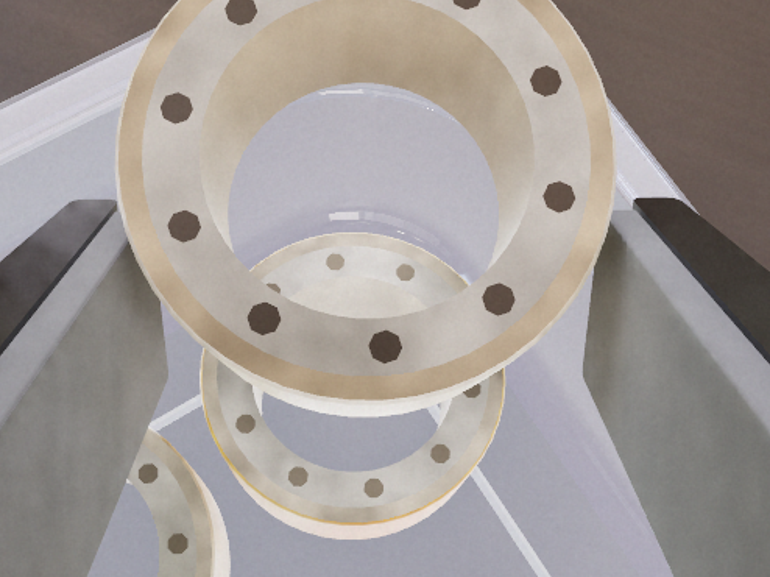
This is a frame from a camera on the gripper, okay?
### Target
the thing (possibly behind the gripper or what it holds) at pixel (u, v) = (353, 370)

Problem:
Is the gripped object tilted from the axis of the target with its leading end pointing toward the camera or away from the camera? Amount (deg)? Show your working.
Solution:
If it were straight, the gripped object would be seen about 26° from end-on
It's seen about 16° from end-on
Its top leans 26 - 16 = 10° toward the camera, so its leading end points away from the camera
=> away, 10°
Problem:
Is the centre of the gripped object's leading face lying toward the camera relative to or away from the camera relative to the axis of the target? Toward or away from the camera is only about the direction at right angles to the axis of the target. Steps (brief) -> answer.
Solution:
Leading end at [363, 213], target at [353, 370]
Gap along the axis ≈ 33.7 mm
Pushed straight on, it lands at [356, 323]
Its miss has a component of 47.0 px away from the camera
Scale that way ≈ 7.07 px/mm
Offset = 47.0 / 7.07 = 6.6 mm
=> away
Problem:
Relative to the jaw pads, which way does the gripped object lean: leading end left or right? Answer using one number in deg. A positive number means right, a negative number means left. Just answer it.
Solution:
-1
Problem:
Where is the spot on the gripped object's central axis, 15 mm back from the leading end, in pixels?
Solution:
[367, 164]
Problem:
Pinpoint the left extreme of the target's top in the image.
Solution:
[198, 359]
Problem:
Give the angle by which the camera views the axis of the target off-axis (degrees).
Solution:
16°
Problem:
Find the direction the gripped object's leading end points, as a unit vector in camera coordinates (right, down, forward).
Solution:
[-0.03, 0.12, 0.99]
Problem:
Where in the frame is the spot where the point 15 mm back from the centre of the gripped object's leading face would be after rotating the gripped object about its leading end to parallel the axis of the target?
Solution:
[369, 134]
